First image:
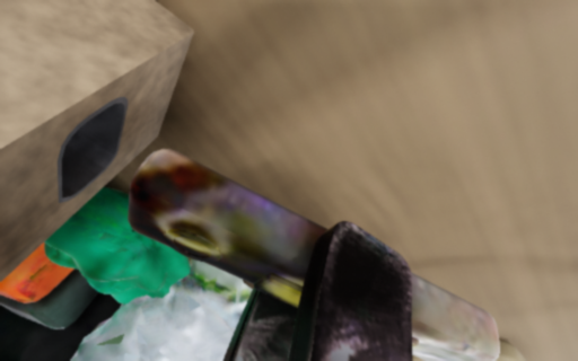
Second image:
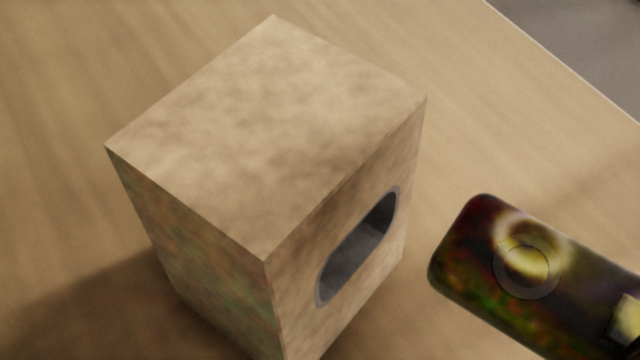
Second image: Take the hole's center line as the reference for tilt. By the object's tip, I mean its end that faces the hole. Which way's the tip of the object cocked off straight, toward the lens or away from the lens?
Toward
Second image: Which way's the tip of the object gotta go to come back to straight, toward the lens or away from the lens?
Away
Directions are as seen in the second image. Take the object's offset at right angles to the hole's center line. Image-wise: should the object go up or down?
Down
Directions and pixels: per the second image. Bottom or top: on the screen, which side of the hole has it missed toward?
top
